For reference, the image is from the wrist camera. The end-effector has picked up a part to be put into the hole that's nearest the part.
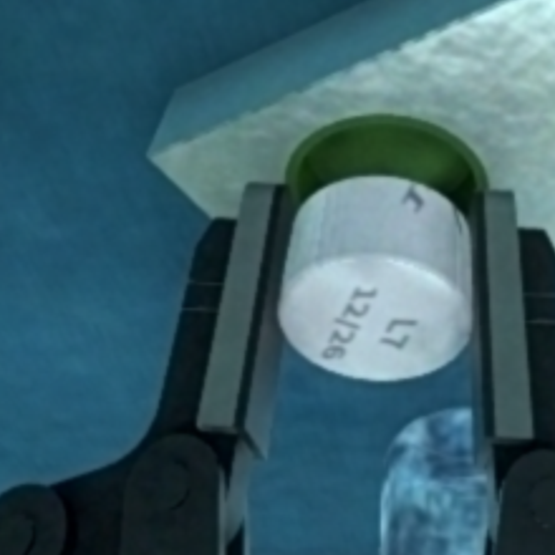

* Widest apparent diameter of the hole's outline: 181 px
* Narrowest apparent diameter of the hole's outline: 124 px
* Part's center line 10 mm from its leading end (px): x=377, y=287
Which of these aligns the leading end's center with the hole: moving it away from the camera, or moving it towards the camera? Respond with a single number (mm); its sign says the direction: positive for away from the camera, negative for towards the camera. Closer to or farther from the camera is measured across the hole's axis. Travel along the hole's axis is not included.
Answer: -1
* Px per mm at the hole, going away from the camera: 3.6
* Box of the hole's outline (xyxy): [296, 123, 476, 247]
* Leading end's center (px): x=381, y=239
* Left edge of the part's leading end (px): x=292, y=231
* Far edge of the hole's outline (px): x=381, y=247
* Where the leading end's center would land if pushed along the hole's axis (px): x=385, y=191
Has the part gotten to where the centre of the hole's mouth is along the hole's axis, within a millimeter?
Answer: No
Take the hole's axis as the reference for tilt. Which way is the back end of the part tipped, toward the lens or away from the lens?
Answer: Toward the lens
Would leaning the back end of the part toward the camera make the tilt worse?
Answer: Yes
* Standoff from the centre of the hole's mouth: 11 mm
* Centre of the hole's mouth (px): x=386, y=189
